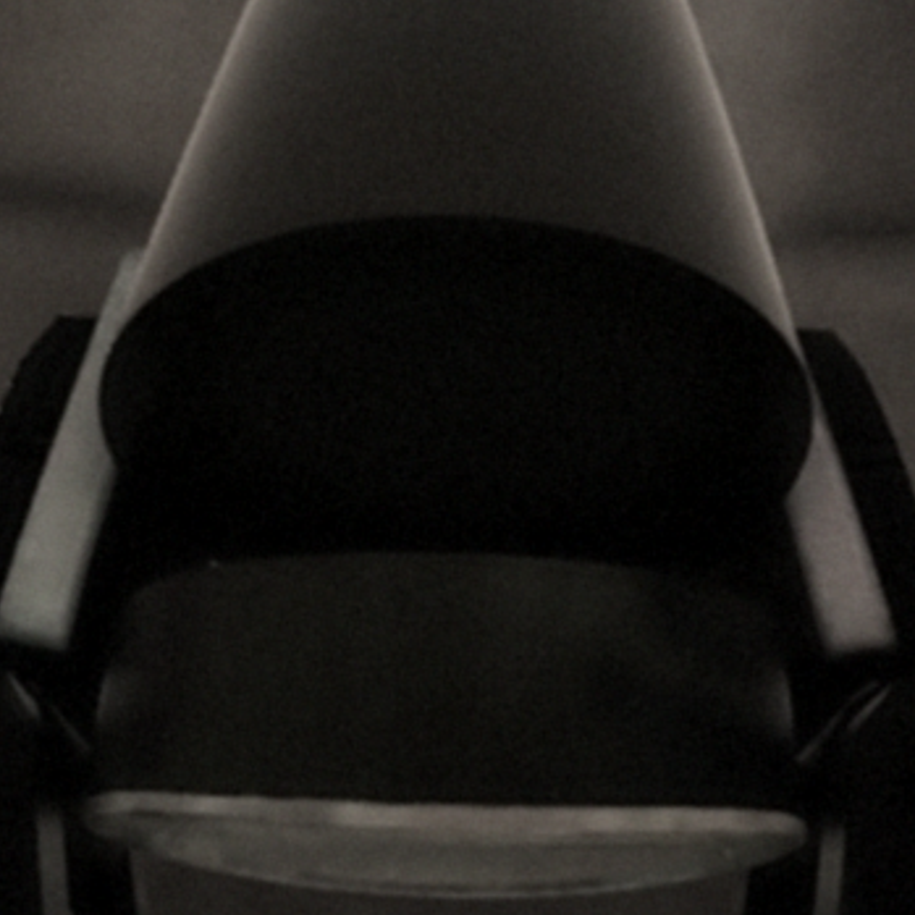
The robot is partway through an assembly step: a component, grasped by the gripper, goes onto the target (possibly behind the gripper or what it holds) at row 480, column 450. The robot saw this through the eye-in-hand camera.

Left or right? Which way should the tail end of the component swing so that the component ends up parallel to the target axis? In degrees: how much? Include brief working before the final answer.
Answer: Leading end at (445, 679)
10 mm back along its center line: (440, 829)
If it were straight, that would be at (438, 827)
The difference has a component of 2.4 px right
At about 17.5 px/mm, that's 2.4 / 17.5 = 0.1 mm
Its tail end leans asin(0.1 / 10) = 1° that way, so its leading end points left
So: left, 1 deg
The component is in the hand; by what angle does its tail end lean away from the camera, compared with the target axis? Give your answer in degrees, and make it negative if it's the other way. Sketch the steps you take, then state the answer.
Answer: If it were straight, the component would be seen about 69° from end-on
It's seen about 73° from end-on
Its tail end leans 73 - 69 = 4° away from the camera, so its leading end points towards the camera
So: 4
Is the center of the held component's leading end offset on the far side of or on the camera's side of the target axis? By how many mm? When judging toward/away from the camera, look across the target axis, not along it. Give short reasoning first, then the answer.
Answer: Leading end at (445, 679), target at (450, 480)
Gap along the axis ≈ 7.4 mm
Pushed straight on, it lands at (449, 580)
Its miss has a component of 99.3 px away from the camera
Scale that way ≈ 7.8 px/mm
Offset = 99.3 / 7.8 = 12.7 mm
So: far side, 12.7 mm
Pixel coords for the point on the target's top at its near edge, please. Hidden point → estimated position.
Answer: (462, 212)
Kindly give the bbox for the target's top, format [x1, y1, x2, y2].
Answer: [104, 215, 811, 625]
